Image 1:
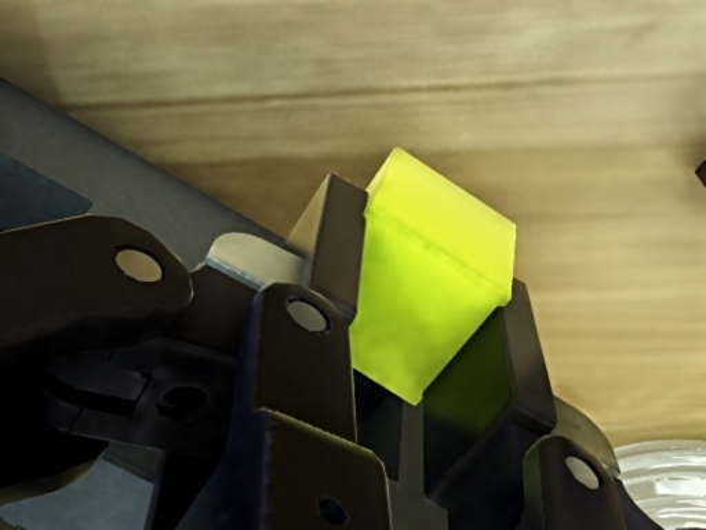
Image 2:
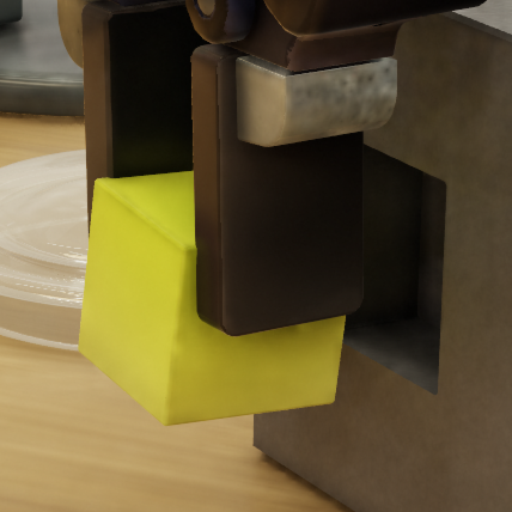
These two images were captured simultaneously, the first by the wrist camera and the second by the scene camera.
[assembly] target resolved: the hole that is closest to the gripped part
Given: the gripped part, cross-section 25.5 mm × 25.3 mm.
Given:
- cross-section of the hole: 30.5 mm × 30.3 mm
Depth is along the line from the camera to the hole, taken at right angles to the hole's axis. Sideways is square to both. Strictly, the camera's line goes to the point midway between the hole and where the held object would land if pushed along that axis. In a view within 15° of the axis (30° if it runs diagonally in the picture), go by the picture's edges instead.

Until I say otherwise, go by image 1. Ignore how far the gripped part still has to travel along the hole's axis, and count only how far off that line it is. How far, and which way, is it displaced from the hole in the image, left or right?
2.2 mm left

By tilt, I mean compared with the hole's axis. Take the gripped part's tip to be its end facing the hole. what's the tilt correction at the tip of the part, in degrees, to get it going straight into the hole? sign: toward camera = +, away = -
+2°

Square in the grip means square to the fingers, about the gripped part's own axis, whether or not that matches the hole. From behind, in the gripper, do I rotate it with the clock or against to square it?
against

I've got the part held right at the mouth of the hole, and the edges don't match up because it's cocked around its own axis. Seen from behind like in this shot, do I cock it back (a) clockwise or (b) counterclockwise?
b

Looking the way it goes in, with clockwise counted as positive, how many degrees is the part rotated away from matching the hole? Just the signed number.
+6
